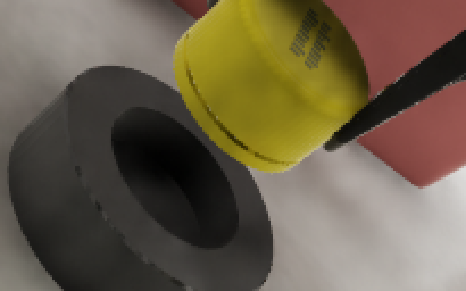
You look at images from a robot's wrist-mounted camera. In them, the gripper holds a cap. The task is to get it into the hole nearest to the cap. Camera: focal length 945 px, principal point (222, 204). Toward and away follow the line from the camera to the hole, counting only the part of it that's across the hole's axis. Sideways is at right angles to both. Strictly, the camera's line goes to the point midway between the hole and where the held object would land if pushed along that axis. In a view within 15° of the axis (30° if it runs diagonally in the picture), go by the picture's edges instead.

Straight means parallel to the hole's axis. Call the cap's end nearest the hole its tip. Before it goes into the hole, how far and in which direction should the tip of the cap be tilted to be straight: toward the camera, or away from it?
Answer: 7° toward the camera

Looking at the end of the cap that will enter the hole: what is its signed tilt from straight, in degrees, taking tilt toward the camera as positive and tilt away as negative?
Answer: -7°

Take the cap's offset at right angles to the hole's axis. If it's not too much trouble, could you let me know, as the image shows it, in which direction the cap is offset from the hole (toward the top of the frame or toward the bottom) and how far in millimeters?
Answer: Toward the top of the frame, 4 mm

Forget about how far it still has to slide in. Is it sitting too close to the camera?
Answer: Yes
